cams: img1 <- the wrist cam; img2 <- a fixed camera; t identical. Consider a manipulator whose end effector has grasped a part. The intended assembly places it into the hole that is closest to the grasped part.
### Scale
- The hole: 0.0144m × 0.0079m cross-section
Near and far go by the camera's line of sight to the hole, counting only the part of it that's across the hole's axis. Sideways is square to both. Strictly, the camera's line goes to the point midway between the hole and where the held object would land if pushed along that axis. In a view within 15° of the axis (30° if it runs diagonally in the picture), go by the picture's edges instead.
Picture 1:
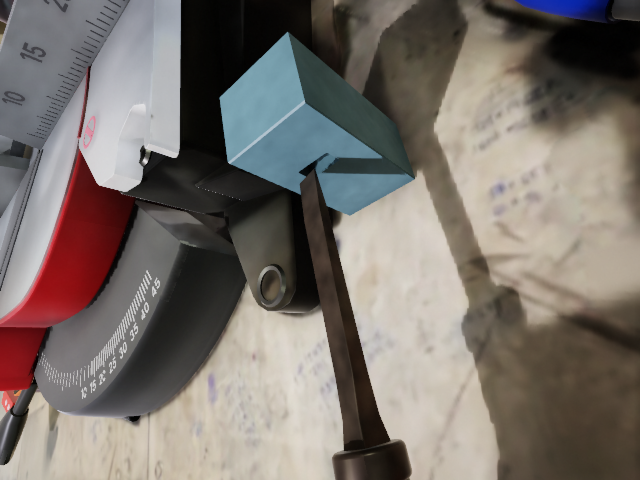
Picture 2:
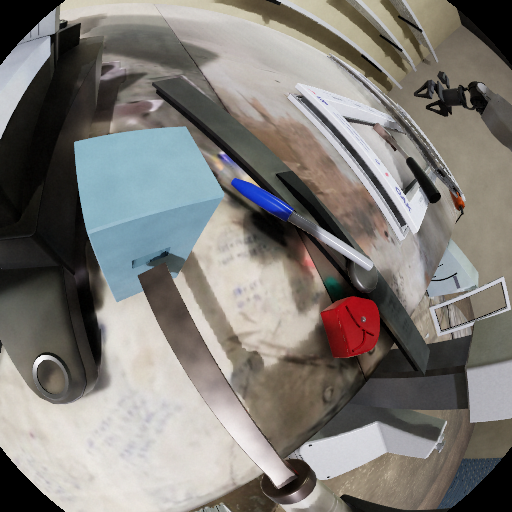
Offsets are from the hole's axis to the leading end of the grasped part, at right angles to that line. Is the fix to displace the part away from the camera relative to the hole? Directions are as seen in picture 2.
Yes
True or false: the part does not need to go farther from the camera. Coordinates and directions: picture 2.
False
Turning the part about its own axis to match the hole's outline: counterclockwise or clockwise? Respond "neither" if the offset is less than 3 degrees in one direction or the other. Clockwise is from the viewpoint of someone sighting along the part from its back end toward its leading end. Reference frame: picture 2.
Clockwise
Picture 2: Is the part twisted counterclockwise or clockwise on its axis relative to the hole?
Counterclockwise
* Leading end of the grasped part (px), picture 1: [307, 176]
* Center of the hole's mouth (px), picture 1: [318, 166]
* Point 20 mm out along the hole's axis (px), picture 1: [329, 212]
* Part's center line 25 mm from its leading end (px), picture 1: [320, 237]
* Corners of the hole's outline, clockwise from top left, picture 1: [297, 172], [326, 152], [339, 160], [311, 179]
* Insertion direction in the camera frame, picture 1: [-0.20, -0.89, 0.41]
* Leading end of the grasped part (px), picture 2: [151, 268]
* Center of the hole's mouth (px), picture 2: [151, 257]
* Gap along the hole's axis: 5.3 mm
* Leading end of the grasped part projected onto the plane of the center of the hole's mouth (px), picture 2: [145, 254]
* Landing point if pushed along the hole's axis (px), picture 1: [304, 164]
